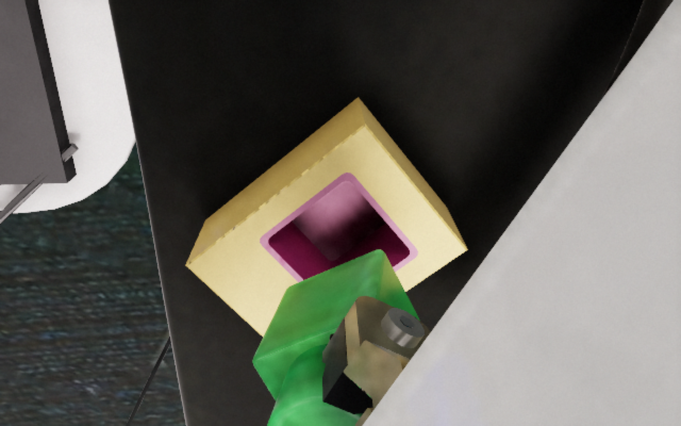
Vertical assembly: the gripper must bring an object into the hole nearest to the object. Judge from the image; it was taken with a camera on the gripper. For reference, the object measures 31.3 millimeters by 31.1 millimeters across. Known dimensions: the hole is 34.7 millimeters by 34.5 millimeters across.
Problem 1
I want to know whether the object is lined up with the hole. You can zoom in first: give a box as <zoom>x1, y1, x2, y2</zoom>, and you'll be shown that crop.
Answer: <zoom>150, 76, 500, 426</zoom>
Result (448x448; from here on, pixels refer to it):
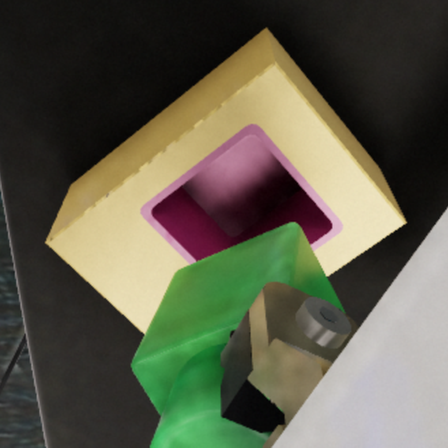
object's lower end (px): [265, 303]
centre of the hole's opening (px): [242, 219]
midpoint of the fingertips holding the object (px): [233, 406]
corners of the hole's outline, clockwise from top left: [147, 211], [252, 130], [336, 227], [233, 298]
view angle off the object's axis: 29.6°
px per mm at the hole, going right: 3.9
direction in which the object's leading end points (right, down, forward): [0.13, -0.32, 0.94]
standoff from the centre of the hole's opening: 30.8 mm
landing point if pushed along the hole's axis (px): [258, 235]
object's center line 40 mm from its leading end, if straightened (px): [278, 438]

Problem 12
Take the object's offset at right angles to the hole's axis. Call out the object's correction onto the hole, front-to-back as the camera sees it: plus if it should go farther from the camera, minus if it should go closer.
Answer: -5.0 mm

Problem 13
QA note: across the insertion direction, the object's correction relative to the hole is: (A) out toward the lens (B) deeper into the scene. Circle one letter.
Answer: A

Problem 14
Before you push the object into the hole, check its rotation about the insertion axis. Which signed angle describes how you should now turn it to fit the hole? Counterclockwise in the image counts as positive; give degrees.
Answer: +11.3°

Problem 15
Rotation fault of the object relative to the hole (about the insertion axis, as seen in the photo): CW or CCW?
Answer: CW

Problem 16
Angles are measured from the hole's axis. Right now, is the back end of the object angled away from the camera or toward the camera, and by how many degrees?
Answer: Toward the camera, 6.1 degrees
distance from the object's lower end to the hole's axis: 6.3 mm
